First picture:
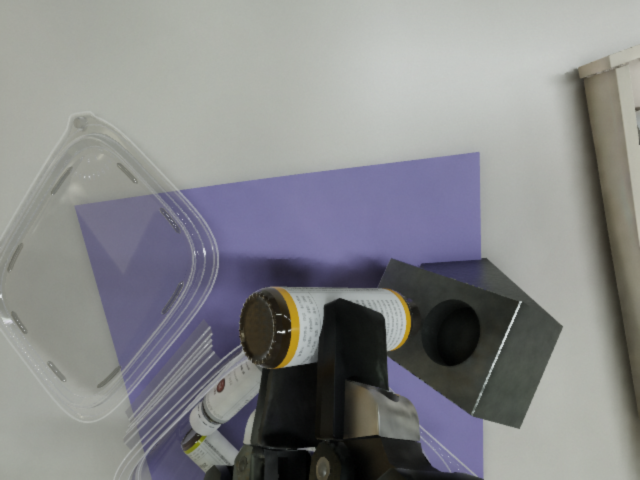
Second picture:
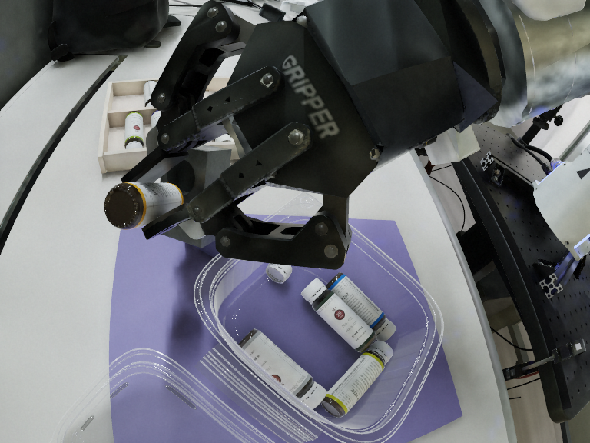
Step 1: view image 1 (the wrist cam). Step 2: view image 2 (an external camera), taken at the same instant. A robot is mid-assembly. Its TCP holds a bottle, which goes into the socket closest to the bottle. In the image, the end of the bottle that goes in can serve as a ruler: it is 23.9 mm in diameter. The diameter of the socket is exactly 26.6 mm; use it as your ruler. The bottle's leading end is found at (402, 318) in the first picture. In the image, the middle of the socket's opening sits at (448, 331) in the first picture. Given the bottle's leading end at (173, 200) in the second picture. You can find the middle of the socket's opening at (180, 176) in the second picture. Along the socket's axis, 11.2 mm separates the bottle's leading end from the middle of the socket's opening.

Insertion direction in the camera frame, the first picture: [0.77, 0.39, 0.50]
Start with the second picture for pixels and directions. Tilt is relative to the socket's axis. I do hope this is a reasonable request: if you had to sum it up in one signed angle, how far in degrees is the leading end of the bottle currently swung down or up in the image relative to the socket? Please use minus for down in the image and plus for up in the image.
-5°
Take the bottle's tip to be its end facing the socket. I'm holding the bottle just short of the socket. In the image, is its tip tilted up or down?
Down
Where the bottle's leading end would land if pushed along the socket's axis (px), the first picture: (419, 325)
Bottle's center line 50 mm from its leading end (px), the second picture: (138, 204)
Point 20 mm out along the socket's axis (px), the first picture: (416, 317)
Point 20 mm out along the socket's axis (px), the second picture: (162, 180)
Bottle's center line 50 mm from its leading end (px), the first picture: (309, 324)
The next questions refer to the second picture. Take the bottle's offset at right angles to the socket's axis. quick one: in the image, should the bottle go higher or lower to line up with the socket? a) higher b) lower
a
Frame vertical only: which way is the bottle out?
Toward the bottom
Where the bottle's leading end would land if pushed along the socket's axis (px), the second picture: (182, 197)
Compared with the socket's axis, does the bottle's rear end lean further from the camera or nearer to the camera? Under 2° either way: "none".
Nearer
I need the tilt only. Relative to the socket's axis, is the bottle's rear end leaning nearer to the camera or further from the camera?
Nearer
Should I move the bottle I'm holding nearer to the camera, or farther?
I should move it nearer.
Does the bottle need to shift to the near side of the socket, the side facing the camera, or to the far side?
near
